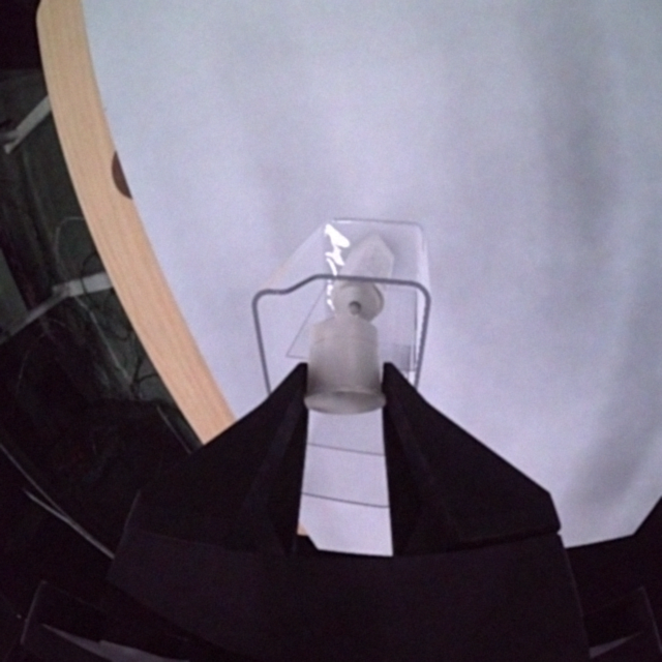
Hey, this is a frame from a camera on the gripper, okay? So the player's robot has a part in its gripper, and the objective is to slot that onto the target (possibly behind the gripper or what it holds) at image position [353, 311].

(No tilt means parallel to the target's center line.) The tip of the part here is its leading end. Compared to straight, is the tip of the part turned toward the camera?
Yes
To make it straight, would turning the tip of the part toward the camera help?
No
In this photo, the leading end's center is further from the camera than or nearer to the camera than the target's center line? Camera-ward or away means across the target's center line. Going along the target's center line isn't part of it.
Nearer
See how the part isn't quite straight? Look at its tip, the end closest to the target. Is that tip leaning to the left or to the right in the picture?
Left
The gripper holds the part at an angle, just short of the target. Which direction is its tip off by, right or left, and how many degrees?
Left, 18 degrees
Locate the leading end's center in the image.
(344, 332)
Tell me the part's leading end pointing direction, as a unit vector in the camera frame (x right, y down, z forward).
[0.02, -0.87, 0.49]
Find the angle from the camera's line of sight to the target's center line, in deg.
31°
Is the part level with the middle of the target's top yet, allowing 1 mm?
No
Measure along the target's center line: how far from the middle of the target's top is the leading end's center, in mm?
21.4 mm
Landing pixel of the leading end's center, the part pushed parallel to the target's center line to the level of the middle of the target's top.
(354, 304)
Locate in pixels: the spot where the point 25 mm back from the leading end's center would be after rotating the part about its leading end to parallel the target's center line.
(327, 378)
